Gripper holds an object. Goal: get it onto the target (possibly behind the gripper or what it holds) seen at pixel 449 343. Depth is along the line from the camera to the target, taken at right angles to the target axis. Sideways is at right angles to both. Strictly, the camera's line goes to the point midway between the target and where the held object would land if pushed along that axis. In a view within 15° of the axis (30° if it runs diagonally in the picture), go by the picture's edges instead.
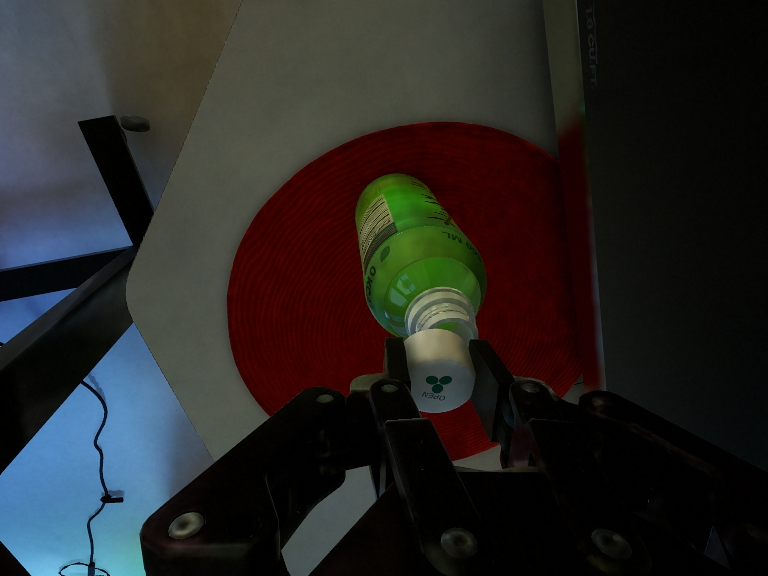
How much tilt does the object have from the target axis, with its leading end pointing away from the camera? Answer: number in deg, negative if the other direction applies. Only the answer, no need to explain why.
-5
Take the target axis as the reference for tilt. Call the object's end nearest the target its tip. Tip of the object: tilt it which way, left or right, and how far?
6° to the left
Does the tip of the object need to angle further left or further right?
Further left
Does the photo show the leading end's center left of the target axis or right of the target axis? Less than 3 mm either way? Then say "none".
left
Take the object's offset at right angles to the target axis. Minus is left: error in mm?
-8.7 mm
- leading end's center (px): (432, 356)
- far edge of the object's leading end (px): (442, 381)
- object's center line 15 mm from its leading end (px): (437, 382)
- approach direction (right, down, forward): [-0.09, -0.43, 0.90]
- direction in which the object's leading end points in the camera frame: [-0.03, -0.53, 0.85]
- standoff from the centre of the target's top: 5.5 mm
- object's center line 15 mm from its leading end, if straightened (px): (439, 379)
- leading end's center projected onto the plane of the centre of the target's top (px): (429, 348)
